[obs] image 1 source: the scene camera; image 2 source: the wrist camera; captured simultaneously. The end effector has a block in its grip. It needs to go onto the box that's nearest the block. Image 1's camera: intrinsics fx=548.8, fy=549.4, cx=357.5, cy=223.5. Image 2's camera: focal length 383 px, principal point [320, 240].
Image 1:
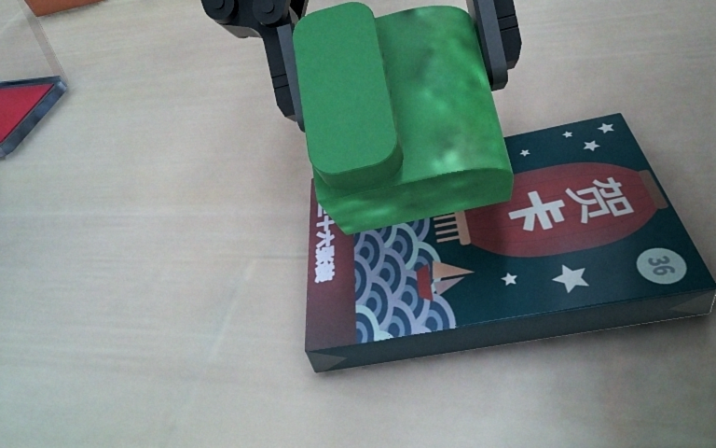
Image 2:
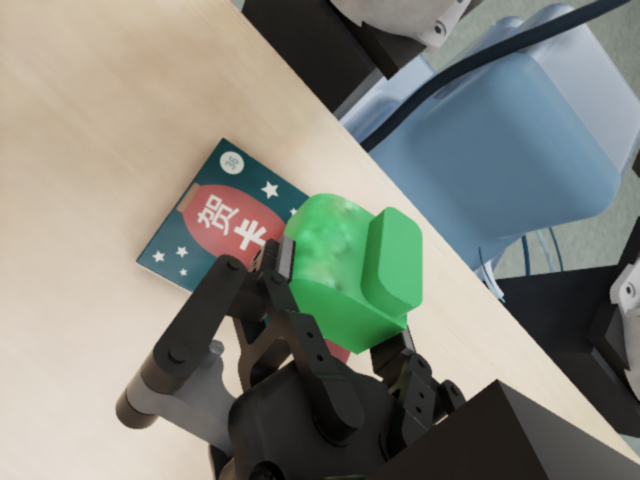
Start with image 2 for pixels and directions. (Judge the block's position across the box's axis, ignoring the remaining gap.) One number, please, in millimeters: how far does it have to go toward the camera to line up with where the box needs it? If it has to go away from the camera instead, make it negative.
+3 mm
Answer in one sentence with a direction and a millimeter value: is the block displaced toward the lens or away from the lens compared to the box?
It is displaced 3 mm away from the lens.
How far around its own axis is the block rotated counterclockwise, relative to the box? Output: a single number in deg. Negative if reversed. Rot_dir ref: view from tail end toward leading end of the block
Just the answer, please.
1
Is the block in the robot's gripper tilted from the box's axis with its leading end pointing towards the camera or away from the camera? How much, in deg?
Towards, 18°
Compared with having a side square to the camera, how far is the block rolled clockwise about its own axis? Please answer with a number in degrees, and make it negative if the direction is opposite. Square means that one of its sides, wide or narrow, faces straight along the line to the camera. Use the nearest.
-29
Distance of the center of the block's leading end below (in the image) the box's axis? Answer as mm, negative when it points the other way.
24
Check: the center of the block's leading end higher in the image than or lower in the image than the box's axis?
Lower
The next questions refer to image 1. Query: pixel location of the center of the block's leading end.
[411, 143]
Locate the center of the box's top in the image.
[475, 221]
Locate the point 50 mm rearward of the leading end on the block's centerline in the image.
[391, 74]
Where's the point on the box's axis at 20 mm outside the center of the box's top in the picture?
[470, 188]
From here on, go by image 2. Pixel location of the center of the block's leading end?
[320, 283]
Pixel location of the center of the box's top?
[282, 255]
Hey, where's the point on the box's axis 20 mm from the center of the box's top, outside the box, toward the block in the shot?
[293, 250]
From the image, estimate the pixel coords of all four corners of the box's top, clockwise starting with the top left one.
[222, 135], [392, 251], [342, 374], [134, 261]
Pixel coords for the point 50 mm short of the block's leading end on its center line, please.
[376, 238]
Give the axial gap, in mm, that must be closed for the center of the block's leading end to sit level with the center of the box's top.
36 mm
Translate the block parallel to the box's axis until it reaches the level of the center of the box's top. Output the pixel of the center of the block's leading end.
[297, 288]
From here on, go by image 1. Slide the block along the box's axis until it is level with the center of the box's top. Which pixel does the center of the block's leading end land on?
[426, 205]
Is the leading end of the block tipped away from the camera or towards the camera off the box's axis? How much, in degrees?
Away, 24°
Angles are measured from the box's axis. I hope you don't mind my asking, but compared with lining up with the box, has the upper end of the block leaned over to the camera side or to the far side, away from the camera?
Camera side
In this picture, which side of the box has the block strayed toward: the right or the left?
It has strayed toward the left.
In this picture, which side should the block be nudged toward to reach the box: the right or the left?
It should be nudged toward the right.
